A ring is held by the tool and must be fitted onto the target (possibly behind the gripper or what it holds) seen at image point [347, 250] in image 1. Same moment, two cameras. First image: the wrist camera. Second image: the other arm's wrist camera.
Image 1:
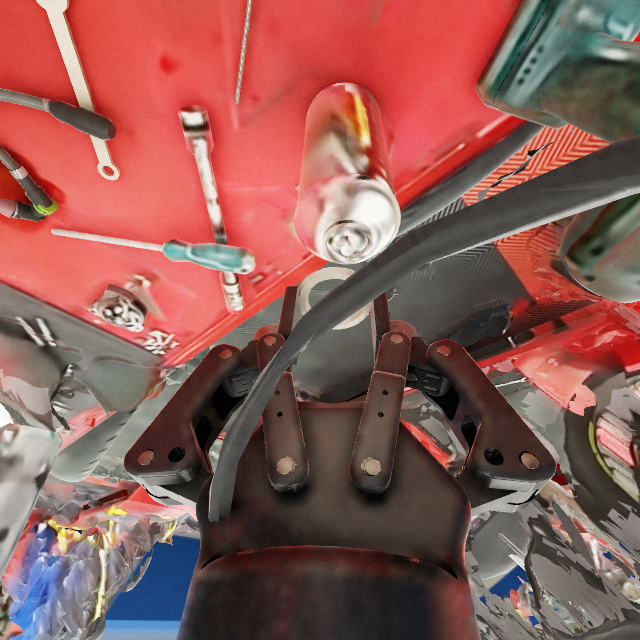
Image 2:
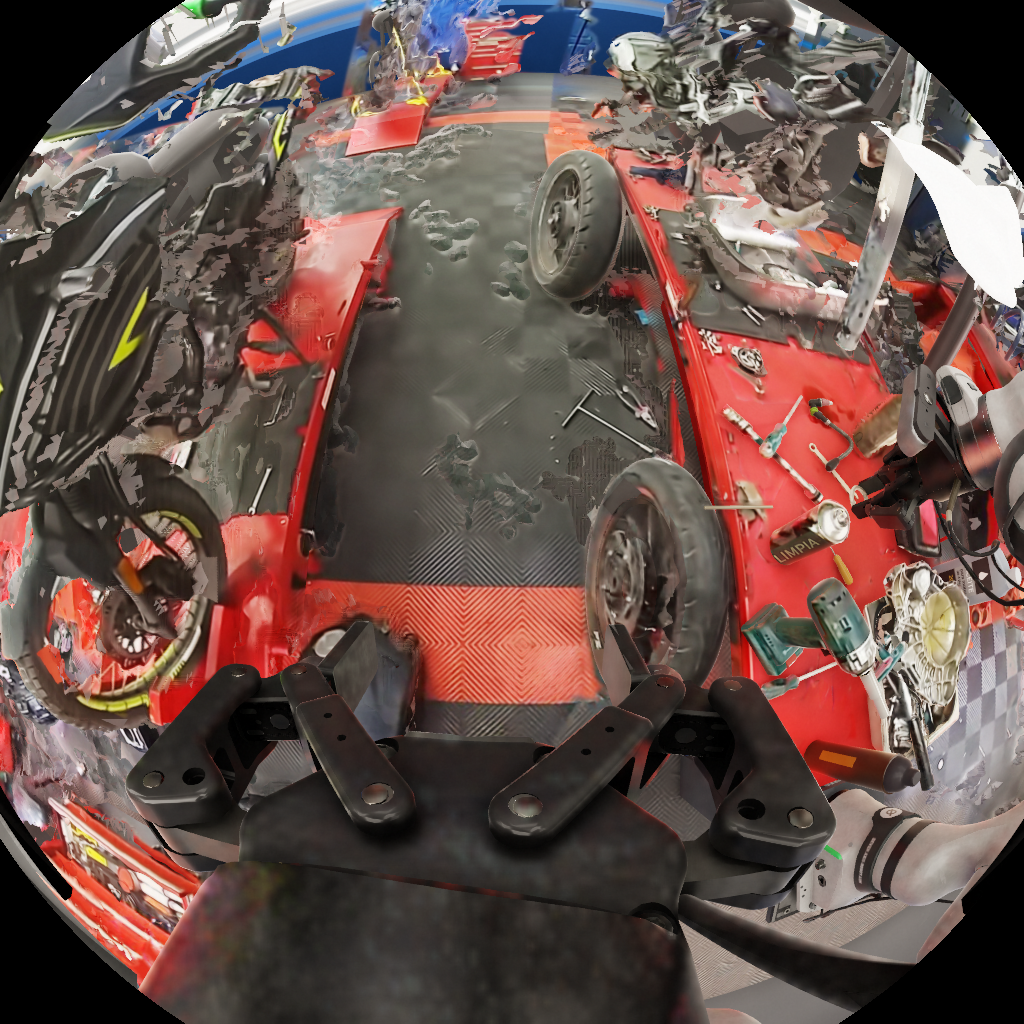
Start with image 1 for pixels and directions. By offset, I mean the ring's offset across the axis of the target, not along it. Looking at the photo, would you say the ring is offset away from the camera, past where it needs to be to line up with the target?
Yes

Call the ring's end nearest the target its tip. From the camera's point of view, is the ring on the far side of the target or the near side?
The far side

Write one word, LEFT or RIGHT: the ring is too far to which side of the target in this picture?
LEFT

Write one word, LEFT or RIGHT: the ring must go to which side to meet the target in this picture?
RIGHT

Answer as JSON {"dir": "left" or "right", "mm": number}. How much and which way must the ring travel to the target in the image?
{"dir": "right", "mm": 7}

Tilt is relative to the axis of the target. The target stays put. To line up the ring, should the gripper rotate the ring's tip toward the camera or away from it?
Rotate the tip 8° toward the camera.

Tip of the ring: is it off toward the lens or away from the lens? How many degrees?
Away from the lens, 8°

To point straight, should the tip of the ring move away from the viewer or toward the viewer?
toward
